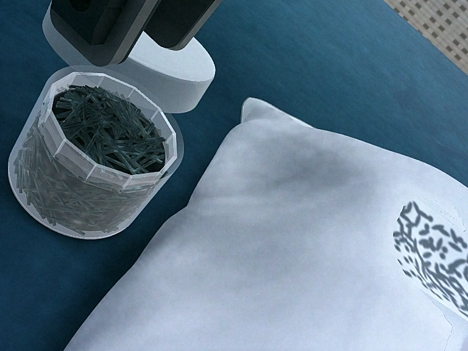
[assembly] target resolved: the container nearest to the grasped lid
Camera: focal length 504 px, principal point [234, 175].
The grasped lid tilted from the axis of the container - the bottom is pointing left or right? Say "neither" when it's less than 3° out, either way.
right
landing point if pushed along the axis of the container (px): [101, 99]
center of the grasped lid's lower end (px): [126, 59]
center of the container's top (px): [117, 122]
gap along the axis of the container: 19 mm
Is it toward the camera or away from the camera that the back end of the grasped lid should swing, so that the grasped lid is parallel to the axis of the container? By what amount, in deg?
10° toward
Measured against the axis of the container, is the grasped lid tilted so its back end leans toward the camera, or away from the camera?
away
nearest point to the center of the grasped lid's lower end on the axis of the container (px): [143, 83]
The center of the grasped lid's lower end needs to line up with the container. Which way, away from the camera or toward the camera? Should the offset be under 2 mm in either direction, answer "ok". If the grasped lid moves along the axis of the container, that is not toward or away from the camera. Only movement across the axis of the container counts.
toward
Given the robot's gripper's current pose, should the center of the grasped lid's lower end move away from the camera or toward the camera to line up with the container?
toward
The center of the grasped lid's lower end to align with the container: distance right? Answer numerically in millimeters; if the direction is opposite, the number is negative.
8
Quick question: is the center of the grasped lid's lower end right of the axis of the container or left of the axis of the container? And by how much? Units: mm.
8 mm left
